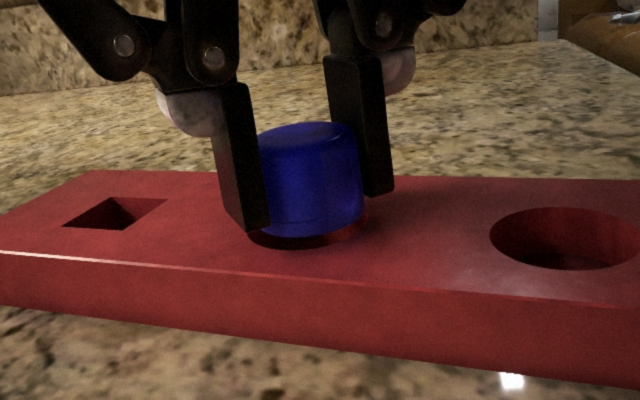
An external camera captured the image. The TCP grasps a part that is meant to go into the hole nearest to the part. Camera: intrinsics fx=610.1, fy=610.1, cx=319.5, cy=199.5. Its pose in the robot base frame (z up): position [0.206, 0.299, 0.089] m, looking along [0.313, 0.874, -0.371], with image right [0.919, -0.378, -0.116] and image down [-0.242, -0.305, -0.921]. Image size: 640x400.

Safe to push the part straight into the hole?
Yes. It's lined up and straight, so push it straight in.

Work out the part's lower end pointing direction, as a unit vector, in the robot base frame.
[0.01, -0.01, -1.00]

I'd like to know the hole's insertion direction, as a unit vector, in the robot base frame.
[0.00, 0.00, -1.00]

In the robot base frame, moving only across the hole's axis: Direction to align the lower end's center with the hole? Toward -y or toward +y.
+y

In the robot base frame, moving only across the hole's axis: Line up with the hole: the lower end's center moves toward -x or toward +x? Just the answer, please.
-x

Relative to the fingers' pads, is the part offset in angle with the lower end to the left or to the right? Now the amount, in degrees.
left, 0.2°

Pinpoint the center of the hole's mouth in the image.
x=307, y=222

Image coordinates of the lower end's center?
x=310, y=213

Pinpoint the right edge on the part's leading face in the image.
x=364, y=205

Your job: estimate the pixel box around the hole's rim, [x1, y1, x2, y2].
[246, 198, 368, 250]

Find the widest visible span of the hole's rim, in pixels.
122 px

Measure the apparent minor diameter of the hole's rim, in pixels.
49 px

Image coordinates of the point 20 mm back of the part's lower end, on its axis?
x=300, y=145

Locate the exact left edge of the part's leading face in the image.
x=256, y=221

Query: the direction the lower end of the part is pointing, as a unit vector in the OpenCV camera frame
[0.13, 0.92, 0.37]

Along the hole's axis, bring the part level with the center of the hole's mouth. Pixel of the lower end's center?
x=311, y=223

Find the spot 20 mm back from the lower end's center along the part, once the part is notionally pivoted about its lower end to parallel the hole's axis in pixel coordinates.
x=301, y=145

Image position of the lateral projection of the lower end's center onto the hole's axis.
x=305, y=212
